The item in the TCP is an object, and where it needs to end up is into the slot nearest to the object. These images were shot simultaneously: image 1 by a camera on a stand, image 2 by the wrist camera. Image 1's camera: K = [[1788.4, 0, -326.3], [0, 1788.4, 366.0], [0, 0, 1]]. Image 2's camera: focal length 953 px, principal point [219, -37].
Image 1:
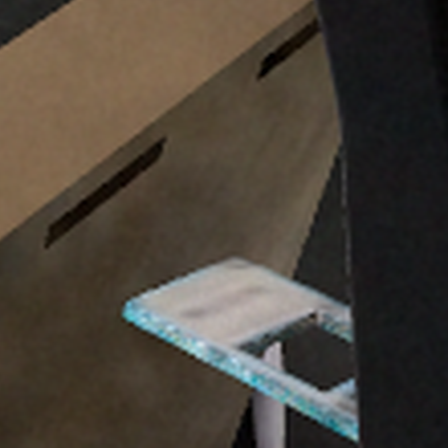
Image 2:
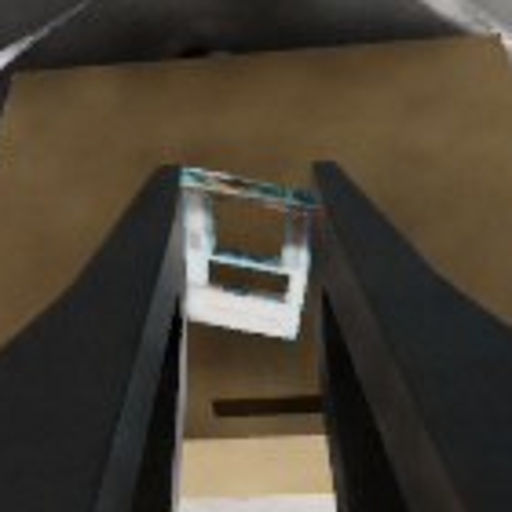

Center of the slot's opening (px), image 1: [106, 191]
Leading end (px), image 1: [178, 282]
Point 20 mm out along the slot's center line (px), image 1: [316, 304]
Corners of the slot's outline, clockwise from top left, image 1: [48, 226], [166, 134], [160, 158], [43, 250]
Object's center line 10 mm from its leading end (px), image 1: [272, 330]
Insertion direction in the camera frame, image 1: [-0.72, -0.50, 0.48]
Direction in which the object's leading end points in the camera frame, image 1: [-0.60, -0.43, 0.68]
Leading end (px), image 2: [241, 325]
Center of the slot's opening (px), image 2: [272, 406]
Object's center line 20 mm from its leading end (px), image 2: [247, 258]
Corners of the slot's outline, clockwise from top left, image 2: [210, 400], [334, 394], [335, 412], [209, 418]
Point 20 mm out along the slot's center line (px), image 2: [257, 320]
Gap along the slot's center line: 7 mm
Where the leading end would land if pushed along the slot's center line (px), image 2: [246, 354]
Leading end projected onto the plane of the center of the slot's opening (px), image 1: [111, 245]

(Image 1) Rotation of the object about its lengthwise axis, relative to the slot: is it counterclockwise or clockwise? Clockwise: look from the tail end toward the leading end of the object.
Clockwise

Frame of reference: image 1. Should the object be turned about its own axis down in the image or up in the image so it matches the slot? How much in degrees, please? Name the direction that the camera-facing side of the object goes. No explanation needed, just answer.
10 deg down

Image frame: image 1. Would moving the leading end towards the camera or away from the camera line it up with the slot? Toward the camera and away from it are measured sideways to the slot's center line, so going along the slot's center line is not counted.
Towards

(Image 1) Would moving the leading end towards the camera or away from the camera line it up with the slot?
Towards

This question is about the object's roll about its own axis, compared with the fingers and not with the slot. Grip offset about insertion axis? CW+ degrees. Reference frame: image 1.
+12°

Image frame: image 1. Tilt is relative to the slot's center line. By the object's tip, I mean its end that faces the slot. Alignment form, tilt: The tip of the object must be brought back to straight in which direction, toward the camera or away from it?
The tip must be brought back 14° toward the camera.

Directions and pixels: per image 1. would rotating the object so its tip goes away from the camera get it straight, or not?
no

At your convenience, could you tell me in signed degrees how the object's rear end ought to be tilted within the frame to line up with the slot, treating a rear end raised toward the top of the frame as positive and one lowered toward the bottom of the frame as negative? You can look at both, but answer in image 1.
-2°

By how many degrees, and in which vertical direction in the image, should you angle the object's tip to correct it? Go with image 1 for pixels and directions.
2° up
